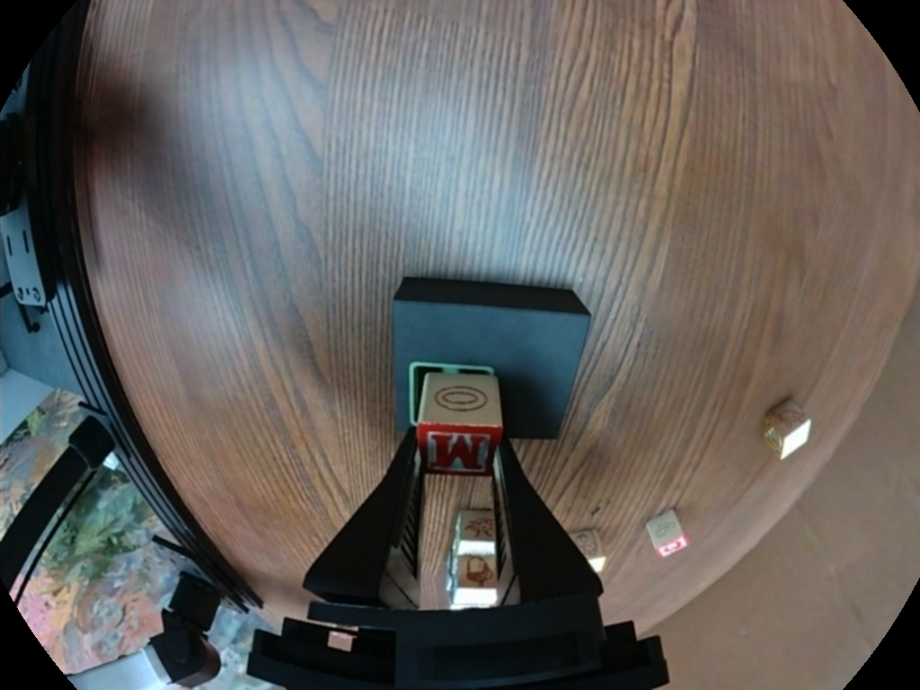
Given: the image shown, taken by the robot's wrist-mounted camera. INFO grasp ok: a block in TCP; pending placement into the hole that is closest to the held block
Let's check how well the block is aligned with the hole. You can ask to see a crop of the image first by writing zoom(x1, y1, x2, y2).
zoom(380, 330, 540, 490)
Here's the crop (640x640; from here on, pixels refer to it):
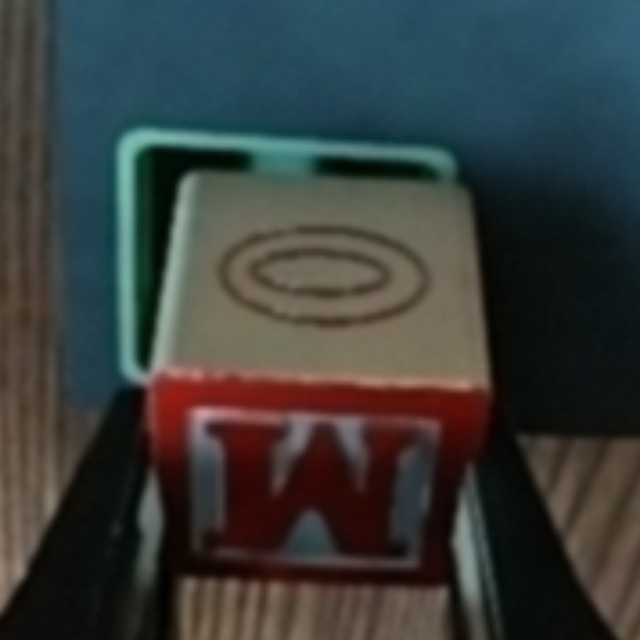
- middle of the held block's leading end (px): (321, 282)
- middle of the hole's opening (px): (279, 275)
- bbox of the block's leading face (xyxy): [181, 165, 473, 383]
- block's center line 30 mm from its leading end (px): (314, 493)
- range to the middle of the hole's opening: 15.7 cm
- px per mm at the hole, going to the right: 9.1
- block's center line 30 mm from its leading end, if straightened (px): (317, 479)
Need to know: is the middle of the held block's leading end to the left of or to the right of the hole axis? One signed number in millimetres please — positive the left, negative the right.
-4.6
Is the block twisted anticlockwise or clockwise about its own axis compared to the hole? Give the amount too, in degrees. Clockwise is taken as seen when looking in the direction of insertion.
anticlockwise, 1°
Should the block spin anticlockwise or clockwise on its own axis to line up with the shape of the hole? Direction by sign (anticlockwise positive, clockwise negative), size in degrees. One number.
-1
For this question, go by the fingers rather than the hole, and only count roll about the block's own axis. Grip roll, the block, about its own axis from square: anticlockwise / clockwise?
clockwise
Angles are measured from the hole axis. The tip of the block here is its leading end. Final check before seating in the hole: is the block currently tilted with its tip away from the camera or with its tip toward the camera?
It is tilted with its tip 4° toward the camera.
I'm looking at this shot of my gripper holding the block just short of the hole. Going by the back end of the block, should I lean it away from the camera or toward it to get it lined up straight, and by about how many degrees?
Toward the camera, 4°
